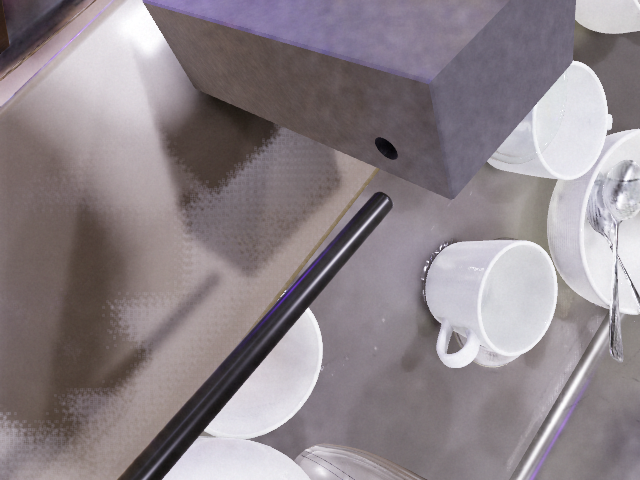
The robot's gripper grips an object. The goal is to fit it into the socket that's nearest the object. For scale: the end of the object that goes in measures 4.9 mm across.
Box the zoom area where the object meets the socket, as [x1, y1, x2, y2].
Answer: [290, 100, 540, 350]
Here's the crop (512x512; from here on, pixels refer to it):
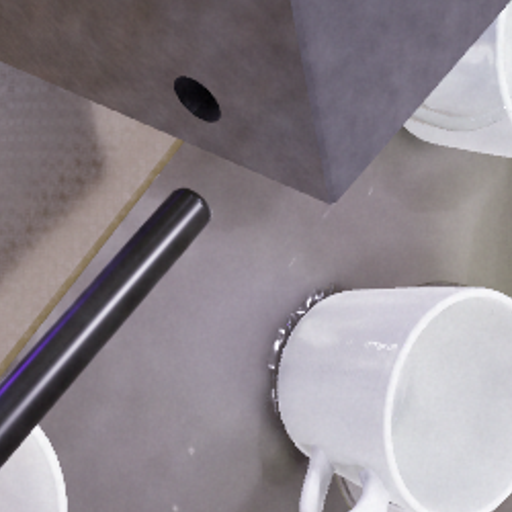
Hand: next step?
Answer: Shift the object 6.5 mm left. Then push it straight in.
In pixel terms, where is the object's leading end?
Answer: (197, 200)
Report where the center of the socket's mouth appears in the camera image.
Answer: (197, 99)
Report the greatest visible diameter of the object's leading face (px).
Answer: 48 px
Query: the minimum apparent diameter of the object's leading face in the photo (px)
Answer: 19 px
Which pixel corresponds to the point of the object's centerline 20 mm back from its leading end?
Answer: (60, 356)
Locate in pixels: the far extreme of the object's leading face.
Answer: (189, 206)
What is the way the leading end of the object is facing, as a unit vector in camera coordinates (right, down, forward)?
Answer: [0.64, -0.72, 0.26]
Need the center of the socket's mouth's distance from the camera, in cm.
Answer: 10.7 cm
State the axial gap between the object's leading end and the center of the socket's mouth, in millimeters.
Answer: 7.6 mm
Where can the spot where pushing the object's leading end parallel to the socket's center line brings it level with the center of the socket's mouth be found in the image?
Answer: (246, 146)
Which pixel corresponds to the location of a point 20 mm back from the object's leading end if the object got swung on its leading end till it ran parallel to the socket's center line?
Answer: (56, 352)
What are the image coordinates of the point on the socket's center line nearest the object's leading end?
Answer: (146, 152)
